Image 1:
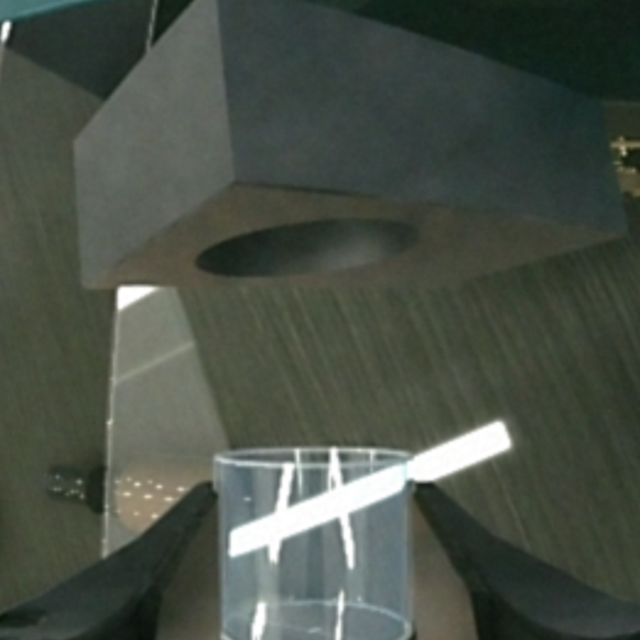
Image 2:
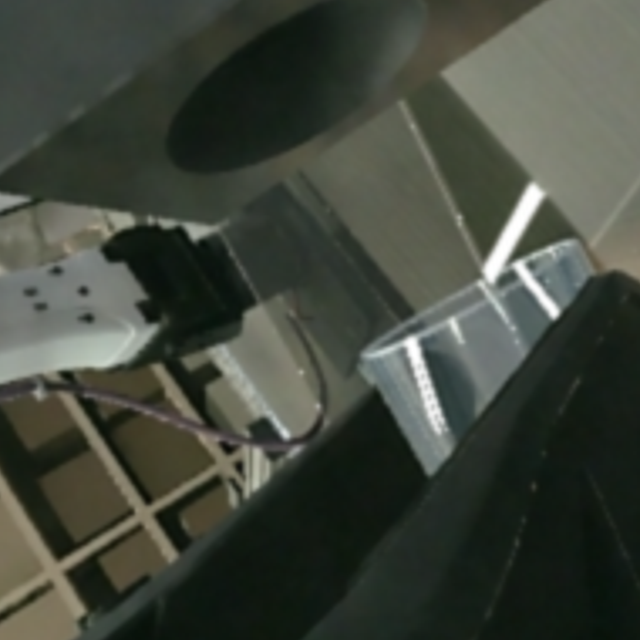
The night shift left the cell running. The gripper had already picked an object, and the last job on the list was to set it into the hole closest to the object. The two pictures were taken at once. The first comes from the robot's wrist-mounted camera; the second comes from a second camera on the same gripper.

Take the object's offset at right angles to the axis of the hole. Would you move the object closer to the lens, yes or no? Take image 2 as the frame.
Yes
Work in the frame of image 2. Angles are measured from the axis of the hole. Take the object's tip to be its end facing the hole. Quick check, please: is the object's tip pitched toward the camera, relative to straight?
Yes
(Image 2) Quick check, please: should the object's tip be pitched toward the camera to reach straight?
No
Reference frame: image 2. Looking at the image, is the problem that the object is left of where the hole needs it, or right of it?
It's right of it.
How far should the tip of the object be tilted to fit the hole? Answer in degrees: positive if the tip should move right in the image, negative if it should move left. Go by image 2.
-4°
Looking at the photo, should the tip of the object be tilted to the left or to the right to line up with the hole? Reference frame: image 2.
To the left.
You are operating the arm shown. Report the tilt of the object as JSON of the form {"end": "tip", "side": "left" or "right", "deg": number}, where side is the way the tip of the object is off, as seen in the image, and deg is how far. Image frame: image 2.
{"end": "tip", "side": "right", "deg": 4}
